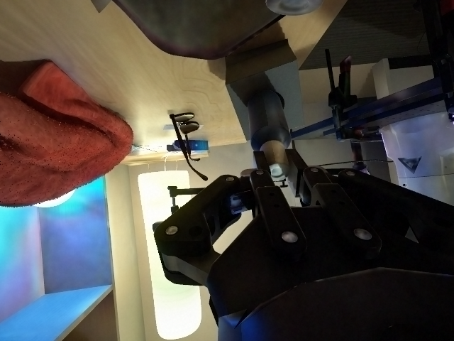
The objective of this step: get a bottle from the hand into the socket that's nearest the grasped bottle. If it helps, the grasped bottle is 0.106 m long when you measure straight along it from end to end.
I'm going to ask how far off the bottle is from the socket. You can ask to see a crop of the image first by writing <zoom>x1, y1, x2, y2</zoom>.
<zoom>160, 50, 330, 220</zoom>
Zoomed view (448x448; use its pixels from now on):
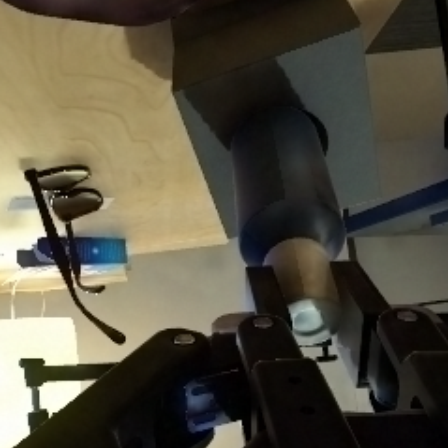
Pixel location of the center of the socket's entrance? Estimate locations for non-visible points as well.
(281, 150)
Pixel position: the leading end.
(273, 143)
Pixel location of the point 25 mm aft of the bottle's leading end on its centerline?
(280, 175)
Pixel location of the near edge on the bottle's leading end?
(265, 104)
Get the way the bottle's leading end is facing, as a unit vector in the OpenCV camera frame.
[0.01, -0.71, 0.70]
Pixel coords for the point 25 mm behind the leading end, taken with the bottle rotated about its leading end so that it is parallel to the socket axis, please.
(279, 176)
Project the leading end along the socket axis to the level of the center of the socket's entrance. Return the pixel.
(272, 140)
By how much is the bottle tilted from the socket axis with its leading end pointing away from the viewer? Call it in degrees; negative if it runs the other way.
1
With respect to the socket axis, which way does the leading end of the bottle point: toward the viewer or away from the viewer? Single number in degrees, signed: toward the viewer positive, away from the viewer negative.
-1
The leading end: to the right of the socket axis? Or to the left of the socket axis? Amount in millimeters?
left, 2.9 mm
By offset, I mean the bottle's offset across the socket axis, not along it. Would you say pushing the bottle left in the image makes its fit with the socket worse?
Yes
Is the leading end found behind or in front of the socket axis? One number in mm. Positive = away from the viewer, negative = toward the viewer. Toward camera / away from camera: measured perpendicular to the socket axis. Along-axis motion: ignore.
-5.8
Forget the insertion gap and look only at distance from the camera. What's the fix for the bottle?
Move it away from the camera.
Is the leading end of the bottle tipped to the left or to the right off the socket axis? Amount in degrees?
left, 1°
